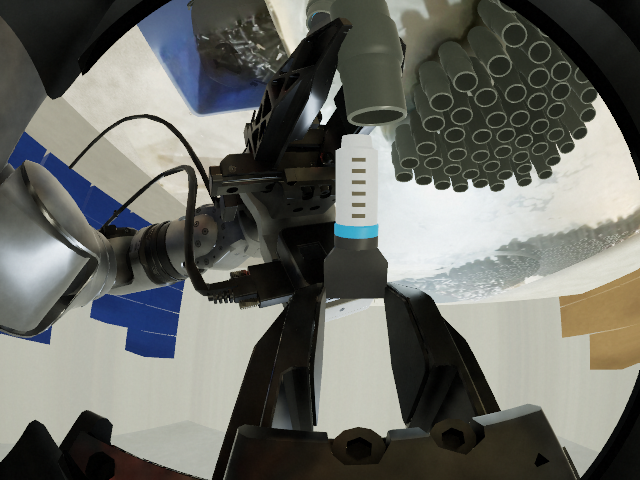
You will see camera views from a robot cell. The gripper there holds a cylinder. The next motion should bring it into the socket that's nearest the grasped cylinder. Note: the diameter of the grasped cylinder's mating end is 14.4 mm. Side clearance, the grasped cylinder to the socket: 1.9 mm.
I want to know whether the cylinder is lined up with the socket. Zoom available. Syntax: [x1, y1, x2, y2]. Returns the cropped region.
[220, 60, 450, 290]
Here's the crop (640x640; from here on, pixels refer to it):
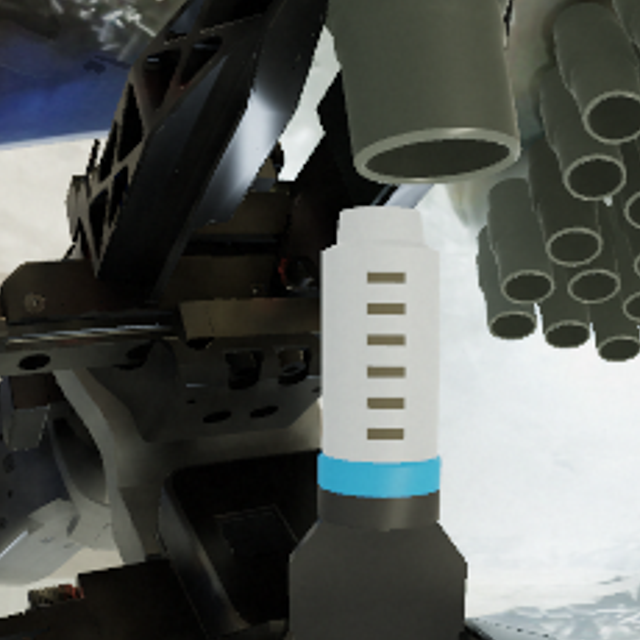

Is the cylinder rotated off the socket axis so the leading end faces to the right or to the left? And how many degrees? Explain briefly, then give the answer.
Leading end at [380, 212]
50 mm back along its center line: [376, 603]
If it were straight, that would be at [416, 611]
The difference has a component of 41.3 px to the left
At about 7.7 px/mm, that's 41.3 / 7.7 = 5.4 mm
Its tail end leans asin(5.4 / 50) = 6° that way, so its leading end points to the right
=> 6° right

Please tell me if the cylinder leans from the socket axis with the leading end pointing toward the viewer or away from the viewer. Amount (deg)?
4° toward

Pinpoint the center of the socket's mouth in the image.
[438, 163]

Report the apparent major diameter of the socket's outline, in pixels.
148

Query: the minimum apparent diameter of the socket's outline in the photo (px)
41

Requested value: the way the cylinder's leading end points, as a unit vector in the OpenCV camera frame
[-0.01, -0.98, -0.22]

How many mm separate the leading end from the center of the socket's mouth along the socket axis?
5.8 mm

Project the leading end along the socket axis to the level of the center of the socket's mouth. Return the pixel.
[375, 168]
